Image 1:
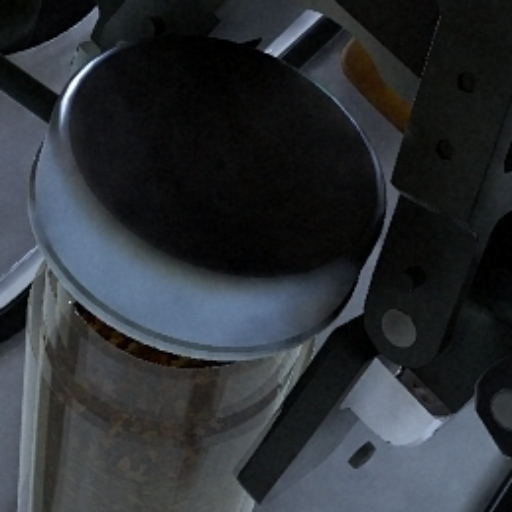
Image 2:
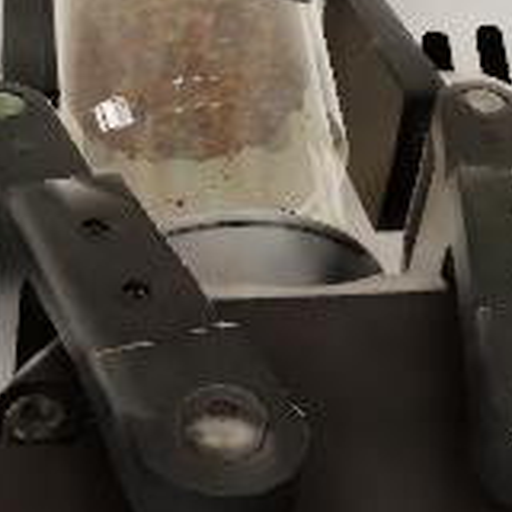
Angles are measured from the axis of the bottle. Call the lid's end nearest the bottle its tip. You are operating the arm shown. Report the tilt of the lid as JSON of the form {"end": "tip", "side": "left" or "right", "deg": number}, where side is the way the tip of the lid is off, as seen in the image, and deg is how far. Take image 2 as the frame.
{"end": "tip", "side": "left", "deg": 3.5}
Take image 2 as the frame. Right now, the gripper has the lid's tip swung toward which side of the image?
Left
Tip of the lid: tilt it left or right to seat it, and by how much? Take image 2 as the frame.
Right by 3.5°
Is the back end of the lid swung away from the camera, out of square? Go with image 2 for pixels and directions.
No
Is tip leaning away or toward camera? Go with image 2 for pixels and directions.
away
